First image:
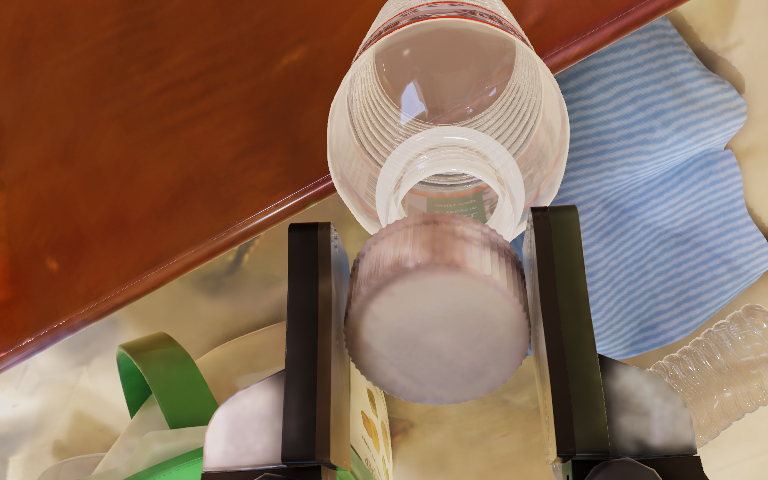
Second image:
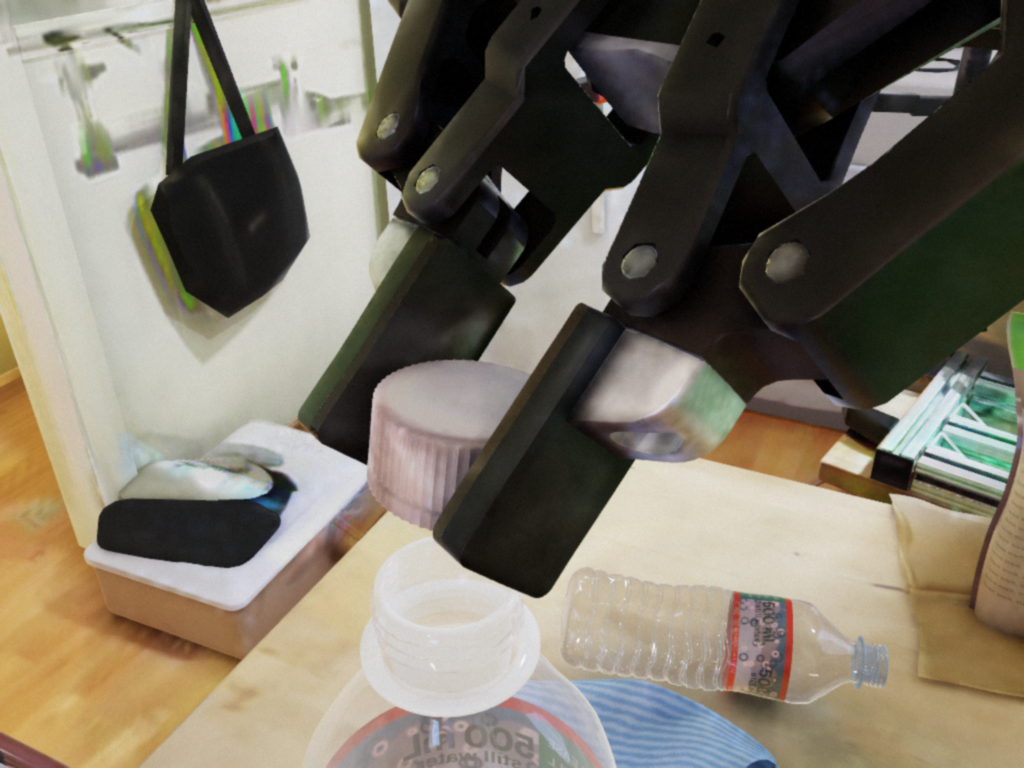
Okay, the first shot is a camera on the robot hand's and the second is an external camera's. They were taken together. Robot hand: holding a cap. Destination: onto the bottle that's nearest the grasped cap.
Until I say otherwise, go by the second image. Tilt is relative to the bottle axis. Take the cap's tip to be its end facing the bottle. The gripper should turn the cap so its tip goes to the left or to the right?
So the tip goes to the right.

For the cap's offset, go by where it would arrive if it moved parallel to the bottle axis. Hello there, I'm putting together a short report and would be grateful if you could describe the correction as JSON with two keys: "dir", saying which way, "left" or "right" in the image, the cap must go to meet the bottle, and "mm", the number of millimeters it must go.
{"dir": "left", "mm": 3.8}

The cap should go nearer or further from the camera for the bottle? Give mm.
Further, 1.1 mm.

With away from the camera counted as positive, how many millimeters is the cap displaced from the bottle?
-1.1 mm

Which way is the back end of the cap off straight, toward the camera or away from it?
Away from the camera, by 4°.

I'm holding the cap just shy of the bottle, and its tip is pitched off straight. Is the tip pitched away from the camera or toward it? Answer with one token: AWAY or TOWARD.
TOWARD
